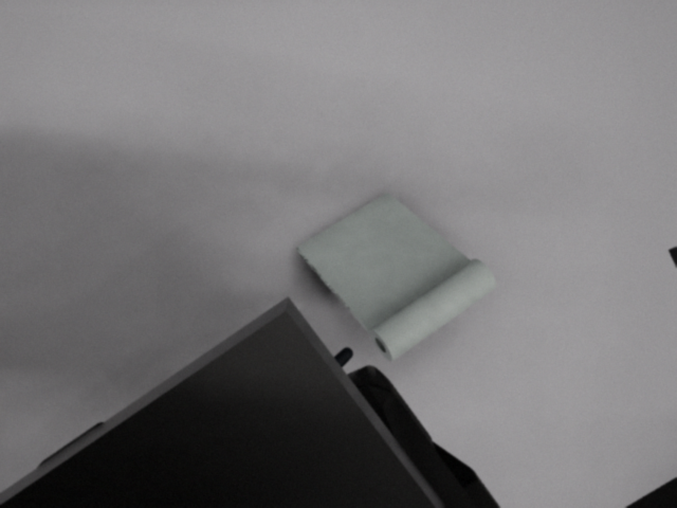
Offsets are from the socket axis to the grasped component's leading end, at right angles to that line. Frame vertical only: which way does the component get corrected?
Toward the bottom

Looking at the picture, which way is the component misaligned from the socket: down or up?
Up

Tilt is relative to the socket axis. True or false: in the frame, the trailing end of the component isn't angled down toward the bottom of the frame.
False

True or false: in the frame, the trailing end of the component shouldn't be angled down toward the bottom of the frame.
True

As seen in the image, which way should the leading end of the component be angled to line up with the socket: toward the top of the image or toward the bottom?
bottom

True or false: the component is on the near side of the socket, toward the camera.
True

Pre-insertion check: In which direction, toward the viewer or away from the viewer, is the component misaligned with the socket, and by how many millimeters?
Toward the viewer, 5 mm
